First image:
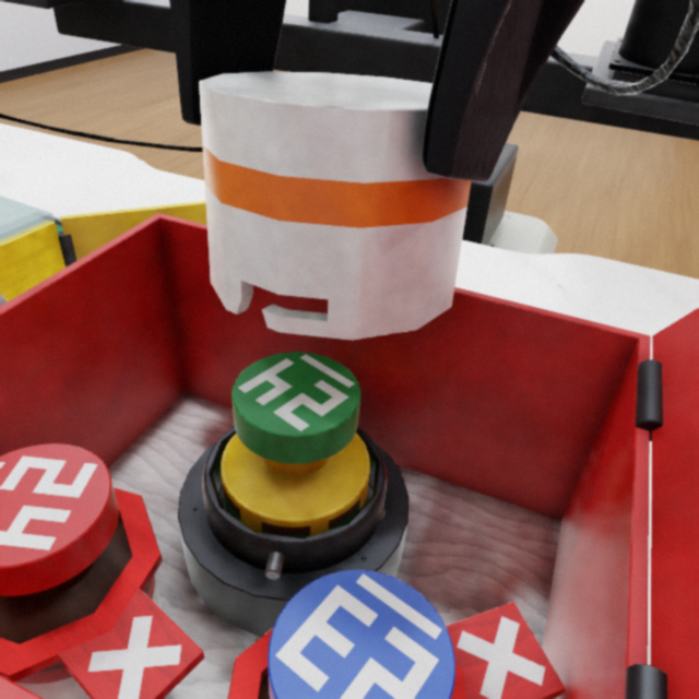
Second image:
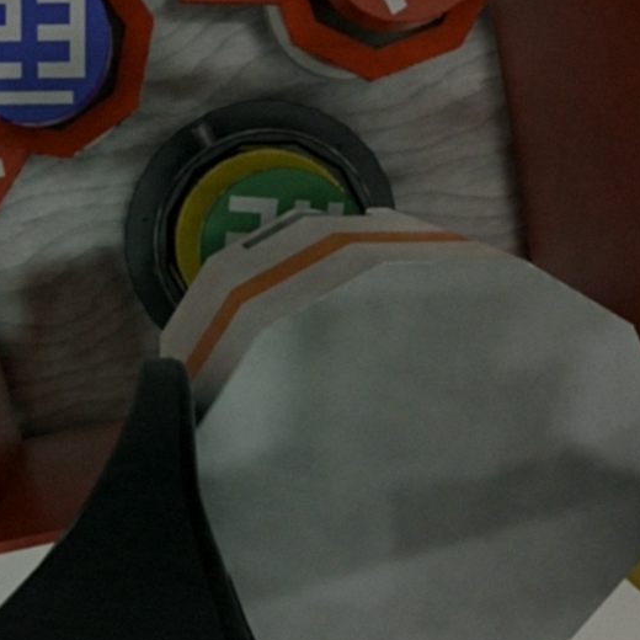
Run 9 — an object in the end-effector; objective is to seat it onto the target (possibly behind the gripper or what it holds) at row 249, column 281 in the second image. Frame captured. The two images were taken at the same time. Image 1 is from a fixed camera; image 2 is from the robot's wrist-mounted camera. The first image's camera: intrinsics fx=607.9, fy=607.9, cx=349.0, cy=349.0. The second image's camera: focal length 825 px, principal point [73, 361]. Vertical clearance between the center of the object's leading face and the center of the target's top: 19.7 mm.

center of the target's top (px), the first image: [296, 389]
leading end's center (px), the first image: [333, 282]
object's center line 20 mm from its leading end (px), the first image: [337, 209]
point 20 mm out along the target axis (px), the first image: [297, 325]
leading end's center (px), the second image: [325, 375]
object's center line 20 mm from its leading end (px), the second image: [359, 415]
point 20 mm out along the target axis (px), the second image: [297, 258]
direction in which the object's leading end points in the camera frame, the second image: [0.02, -0.31, 0.95]
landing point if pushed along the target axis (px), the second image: [306, 354]
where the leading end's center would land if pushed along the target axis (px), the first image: [330, 342]
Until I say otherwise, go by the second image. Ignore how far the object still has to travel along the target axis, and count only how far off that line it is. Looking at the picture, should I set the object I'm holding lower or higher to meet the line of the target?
higher
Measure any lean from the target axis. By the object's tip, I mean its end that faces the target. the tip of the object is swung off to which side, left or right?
left
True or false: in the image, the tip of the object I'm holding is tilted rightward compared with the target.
False
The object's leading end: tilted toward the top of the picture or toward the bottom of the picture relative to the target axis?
up
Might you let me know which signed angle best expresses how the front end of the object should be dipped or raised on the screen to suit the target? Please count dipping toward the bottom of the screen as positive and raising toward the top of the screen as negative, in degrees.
+5.7°
